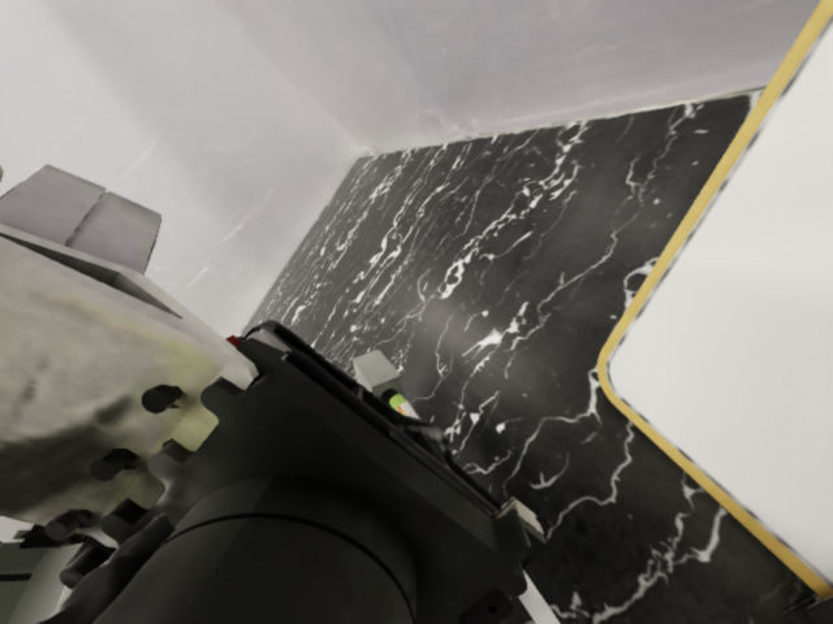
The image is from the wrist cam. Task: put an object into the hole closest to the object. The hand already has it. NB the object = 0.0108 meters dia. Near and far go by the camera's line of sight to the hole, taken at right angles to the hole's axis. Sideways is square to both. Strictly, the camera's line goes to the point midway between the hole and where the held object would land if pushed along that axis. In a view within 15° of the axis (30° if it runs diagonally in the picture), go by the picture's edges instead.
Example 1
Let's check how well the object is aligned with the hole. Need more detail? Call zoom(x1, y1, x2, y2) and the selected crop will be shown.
zoom(320, 320, 460, 460)
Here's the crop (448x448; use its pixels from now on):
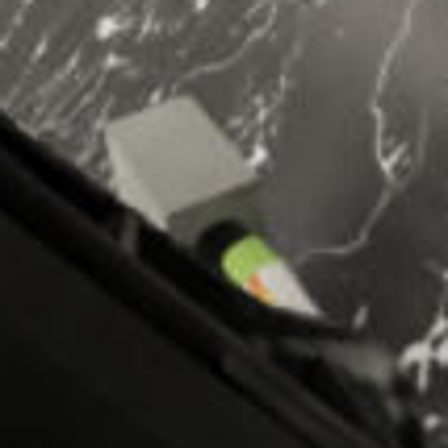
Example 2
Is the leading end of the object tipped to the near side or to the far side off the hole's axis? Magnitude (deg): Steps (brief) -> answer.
If it were straight, the object would be seen about 45° from end-on
It's seen about 65° from end-on
Its back end leans 65 - 45 = 20° to the far side, so its leading end points to the near side
So: near side, 20 degrees
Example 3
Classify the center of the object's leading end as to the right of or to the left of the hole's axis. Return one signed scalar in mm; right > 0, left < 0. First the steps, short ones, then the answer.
Leading end at (241, 251), hole at (220, 245)
Gap along the axis ≈ 3.2 mm
Pushed straight in, it lands at (234, 242)
Its miss has a component of 12.8 px right
Scale that way ≈ 5.3 px/mm
Offset = 12.8 / 5.3 = 2.4 mm
So: 2.4
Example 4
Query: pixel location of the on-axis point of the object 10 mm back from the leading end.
(269, 292)
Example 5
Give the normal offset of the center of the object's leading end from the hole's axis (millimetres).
2.8 mm
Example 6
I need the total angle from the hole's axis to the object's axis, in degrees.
20 degrees
